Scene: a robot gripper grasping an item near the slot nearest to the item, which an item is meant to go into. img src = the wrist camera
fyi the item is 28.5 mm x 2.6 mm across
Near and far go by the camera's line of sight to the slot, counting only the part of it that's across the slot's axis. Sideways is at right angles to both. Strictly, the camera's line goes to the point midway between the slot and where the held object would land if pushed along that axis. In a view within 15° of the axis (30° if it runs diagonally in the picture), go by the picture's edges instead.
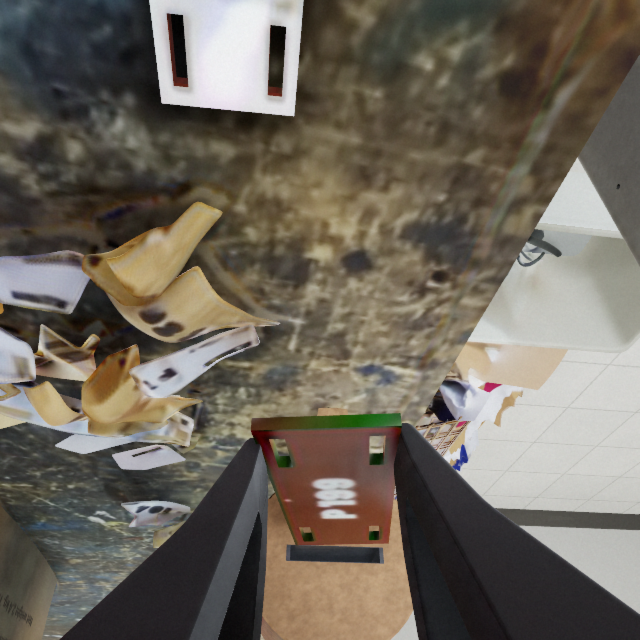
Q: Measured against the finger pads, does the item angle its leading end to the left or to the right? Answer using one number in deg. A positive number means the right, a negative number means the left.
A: 2
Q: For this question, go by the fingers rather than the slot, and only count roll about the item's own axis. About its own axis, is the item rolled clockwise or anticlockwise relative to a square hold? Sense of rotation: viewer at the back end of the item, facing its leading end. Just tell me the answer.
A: Clockwise
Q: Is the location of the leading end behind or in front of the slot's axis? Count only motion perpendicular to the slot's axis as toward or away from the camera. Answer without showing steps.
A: In front
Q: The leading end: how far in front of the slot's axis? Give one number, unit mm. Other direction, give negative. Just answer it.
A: 2.5
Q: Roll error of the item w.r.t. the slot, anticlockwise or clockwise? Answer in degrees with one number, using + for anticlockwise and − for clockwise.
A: 0
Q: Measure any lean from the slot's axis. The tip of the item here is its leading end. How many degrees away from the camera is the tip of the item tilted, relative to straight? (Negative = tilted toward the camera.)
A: 6°
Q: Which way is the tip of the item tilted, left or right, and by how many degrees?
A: Right, 7 degrees
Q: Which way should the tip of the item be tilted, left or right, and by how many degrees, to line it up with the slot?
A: Left, 7 degrees
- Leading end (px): (341, 540)
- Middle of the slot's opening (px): (335, 554)
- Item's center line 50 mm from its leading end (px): (333, 480)
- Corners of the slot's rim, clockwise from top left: (290, 545), (379, 548), (380, 562), (290, 560)
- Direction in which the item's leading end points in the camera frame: [0.07, 0.61, 0.79]
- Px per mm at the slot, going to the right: 3.0
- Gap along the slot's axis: 22.4 mm
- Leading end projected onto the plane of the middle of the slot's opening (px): (334, 561)
